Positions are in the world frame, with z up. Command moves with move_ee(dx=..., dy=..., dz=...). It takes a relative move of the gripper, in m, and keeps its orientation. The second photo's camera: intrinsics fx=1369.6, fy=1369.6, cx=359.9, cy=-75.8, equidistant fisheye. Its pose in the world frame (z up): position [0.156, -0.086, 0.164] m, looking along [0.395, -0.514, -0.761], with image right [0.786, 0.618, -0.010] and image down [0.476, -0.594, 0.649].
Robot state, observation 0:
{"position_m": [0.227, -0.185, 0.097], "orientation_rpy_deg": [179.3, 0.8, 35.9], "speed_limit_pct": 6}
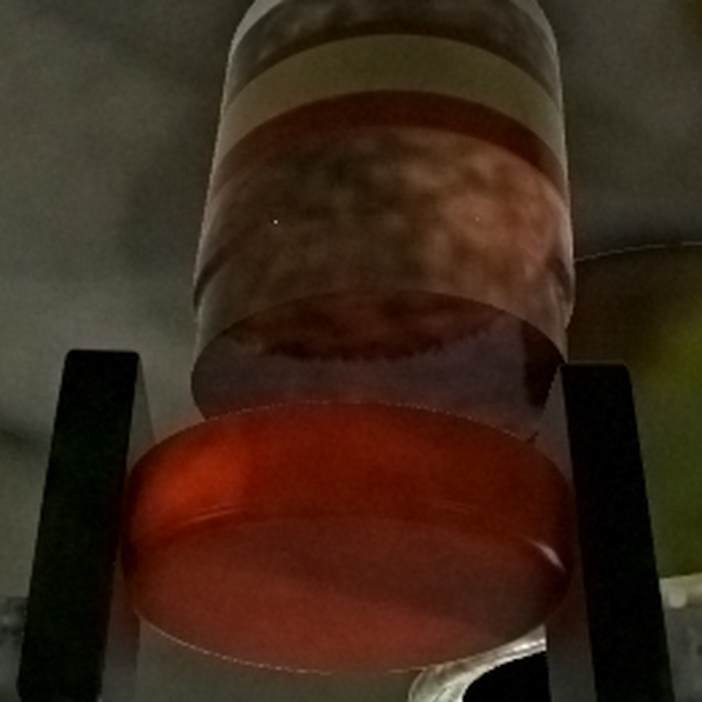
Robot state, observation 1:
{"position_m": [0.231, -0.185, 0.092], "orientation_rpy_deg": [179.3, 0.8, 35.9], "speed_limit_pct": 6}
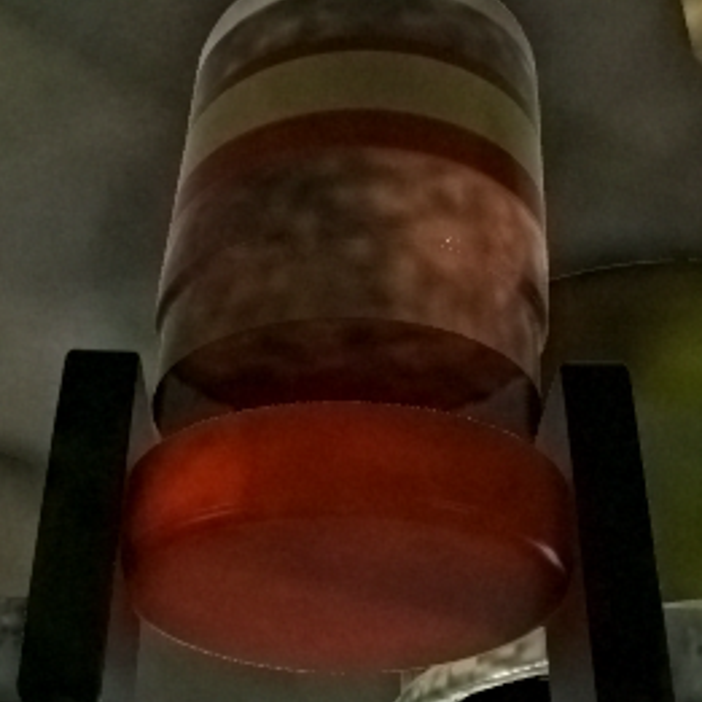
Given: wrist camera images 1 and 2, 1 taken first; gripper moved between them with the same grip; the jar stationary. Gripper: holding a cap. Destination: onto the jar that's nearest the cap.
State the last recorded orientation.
[179.3, 0.8, 35.9]

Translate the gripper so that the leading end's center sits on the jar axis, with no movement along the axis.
move_ee(dx=0.000, dy=-0.001, dz=0.000)
